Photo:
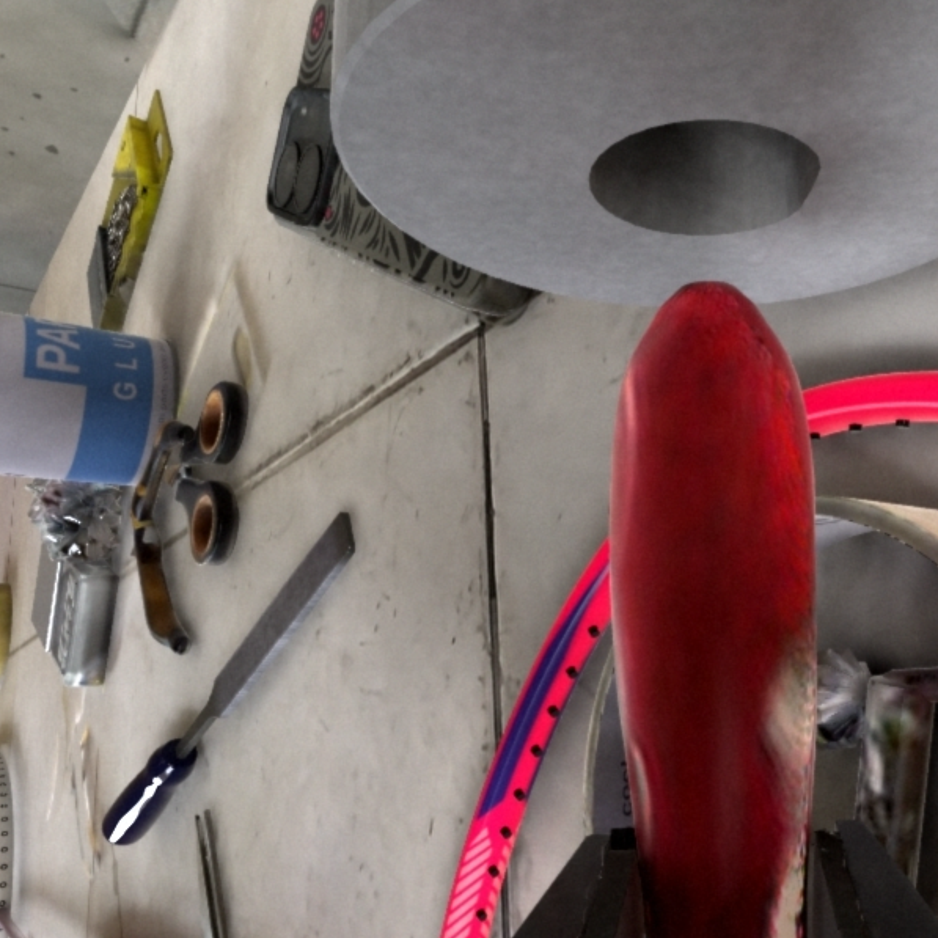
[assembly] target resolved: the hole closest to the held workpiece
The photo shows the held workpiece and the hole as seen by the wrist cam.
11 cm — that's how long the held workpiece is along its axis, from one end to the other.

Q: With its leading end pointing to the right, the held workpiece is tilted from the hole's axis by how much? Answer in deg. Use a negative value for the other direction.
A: 0
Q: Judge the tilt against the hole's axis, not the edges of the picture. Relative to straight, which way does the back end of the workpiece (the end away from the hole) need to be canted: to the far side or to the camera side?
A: Camera side
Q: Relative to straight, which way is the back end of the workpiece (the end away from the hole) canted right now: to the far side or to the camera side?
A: Far side
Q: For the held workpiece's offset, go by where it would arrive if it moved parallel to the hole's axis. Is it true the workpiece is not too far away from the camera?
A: Yes
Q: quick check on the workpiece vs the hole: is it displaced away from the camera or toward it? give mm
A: toward the camera, 6 mm
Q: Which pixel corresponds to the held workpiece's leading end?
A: (707, 287)
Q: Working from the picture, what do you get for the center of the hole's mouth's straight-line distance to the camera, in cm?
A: 10.8 cm
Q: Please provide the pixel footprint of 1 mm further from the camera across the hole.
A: 4.4
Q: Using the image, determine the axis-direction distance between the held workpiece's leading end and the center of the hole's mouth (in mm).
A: 14 mm
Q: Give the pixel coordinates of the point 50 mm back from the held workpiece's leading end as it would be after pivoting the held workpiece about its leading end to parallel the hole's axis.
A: (724, 798)
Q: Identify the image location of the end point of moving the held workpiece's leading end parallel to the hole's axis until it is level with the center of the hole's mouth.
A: (703, 157)
